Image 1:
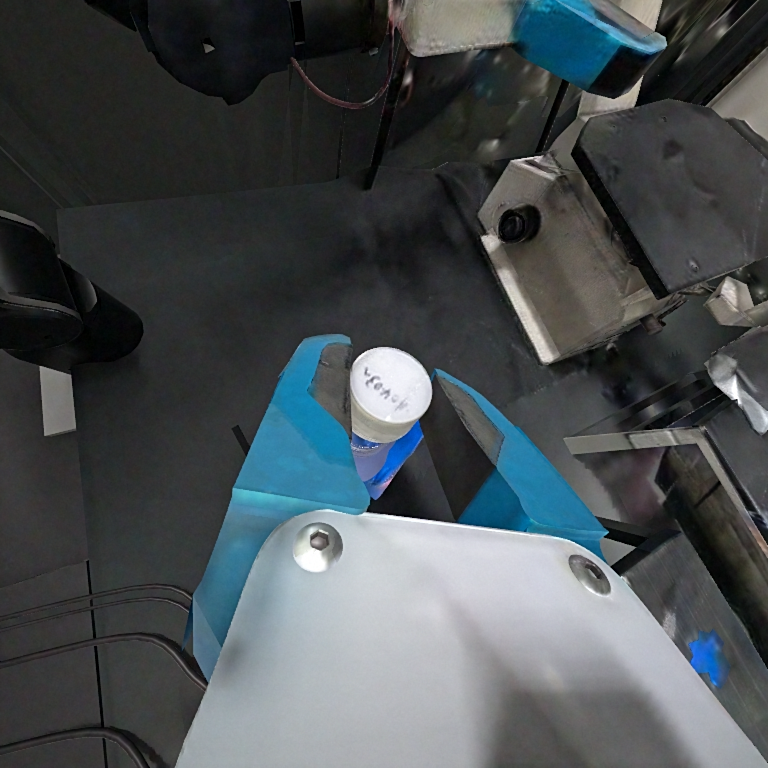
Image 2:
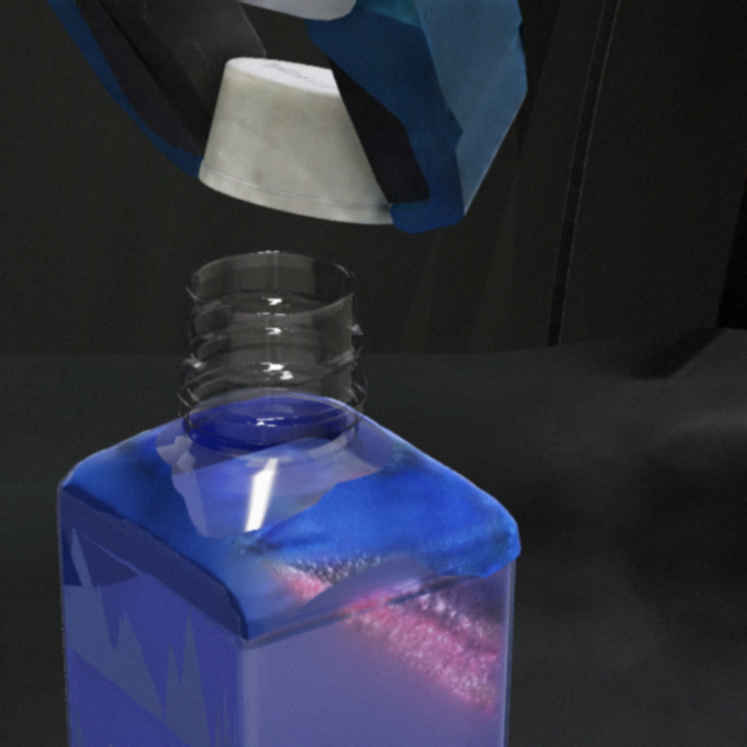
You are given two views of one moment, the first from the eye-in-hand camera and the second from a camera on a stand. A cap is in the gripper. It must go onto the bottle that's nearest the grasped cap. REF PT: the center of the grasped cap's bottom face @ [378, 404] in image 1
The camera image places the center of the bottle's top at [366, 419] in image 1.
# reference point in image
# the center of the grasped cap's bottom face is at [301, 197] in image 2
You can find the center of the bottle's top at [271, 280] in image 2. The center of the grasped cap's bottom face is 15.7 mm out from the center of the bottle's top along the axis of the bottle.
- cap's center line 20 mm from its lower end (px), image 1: [390, 386]
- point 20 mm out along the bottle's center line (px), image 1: [370, 414]
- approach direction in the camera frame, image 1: [-0.16, 0.25, 0.96]
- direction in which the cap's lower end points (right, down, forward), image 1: [-0.28, 0.47, 0.84]
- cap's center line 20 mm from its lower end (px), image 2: [321, 96]
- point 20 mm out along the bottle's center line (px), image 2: [270, 184]
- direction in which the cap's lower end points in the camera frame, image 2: [-0.20, 0.95, 0.22]
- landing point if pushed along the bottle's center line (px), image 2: [301, 272]
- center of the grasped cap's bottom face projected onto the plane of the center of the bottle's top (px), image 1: [374, 409]
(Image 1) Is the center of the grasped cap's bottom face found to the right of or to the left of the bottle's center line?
right
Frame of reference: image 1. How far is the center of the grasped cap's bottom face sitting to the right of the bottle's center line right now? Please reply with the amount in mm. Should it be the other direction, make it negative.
4.4
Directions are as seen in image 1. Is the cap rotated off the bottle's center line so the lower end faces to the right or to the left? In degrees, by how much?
left, 7°
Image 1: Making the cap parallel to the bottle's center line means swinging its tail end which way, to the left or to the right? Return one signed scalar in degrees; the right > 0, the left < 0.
-7
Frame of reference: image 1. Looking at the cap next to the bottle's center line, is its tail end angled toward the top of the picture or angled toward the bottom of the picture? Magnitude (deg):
up, 14°
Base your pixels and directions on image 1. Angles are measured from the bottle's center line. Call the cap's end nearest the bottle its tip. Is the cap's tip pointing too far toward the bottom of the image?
Yes
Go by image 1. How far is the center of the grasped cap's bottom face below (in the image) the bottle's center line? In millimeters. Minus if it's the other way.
-5.8
